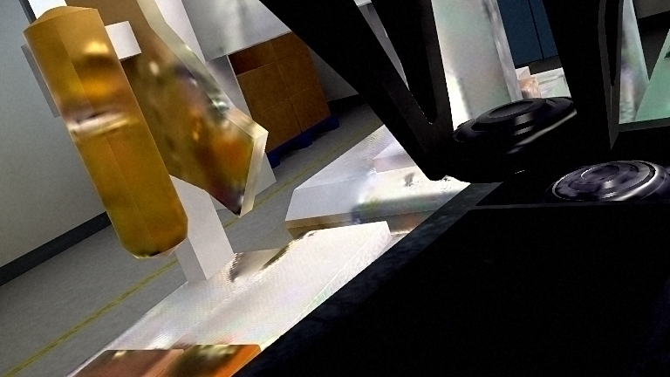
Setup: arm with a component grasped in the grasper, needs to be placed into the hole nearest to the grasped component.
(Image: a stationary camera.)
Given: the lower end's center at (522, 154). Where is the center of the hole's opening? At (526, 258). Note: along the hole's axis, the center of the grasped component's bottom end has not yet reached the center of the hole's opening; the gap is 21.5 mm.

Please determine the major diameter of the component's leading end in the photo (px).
158

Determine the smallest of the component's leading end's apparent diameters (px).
45

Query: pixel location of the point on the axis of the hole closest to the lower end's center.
(503, 180)

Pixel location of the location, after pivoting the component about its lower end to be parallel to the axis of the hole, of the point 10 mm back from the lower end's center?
(512, 119)

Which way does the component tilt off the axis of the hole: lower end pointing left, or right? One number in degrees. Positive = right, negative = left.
0

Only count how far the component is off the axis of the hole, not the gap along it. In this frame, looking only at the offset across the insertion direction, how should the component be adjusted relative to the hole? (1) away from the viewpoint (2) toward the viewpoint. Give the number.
2

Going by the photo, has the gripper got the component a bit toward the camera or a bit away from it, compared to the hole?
A bit away from the camera, 16.5 mm.

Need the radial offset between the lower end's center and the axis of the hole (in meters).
0.0176
